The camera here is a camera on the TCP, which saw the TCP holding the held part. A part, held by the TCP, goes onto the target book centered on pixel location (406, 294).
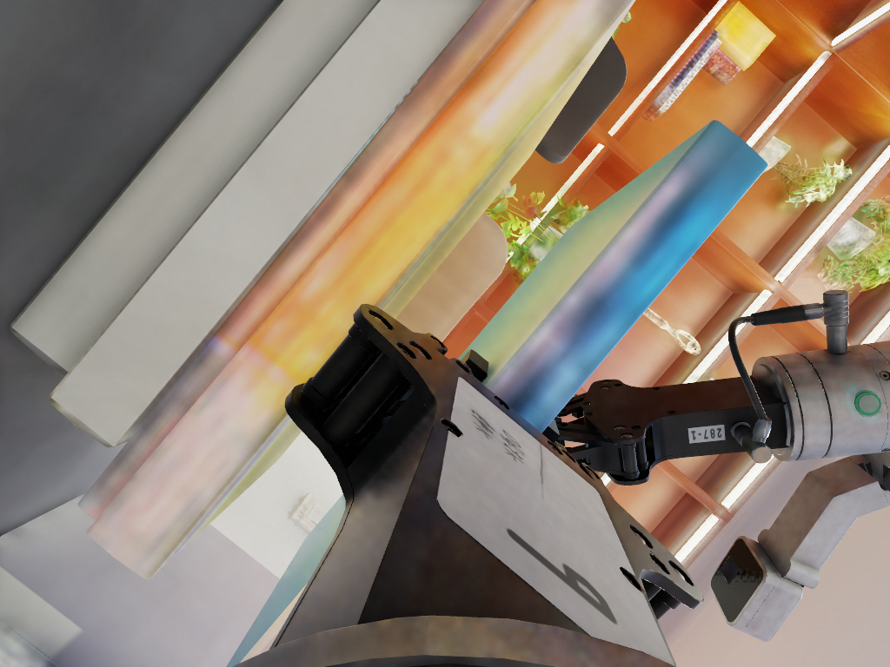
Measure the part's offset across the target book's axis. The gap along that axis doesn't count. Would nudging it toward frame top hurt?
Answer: No
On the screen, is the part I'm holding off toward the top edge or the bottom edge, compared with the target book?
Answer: bottom
